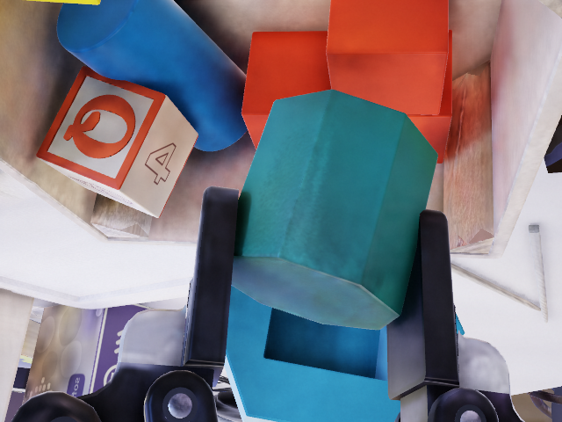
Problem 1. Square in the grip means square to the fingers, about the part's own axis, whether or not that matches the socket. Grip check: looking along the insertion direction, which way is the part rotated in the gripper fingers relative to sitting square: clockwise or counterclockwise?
Clockwise
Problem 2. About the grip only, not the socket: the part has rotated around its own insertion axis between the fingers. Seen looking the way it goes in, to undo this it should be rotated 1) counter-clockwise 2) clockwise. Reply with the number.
1
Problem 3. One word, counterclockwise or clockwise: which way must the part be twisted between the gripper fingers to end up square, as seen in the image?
counterclockwise
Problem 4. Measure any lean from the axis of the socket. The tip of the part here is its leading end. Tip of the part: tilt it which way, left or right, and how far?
2.1° to the right
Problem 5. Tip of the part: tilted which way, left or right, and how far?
2.1° to the left
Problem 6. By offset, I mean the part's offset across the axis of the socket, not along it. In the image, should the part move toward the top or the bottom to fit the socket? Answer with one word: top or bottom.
bottom
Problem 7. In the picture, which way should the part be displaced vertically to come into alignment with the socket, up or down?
Down
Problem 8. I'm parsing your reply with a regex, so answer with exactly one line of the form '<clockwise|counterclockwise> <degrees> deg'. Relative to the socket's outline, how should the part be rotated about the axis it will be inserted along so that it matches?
counterclockwise 7.4 deg
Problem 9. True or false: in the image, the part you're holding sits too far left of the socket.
True
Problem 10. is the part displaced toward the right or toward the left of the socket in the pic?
toward the left
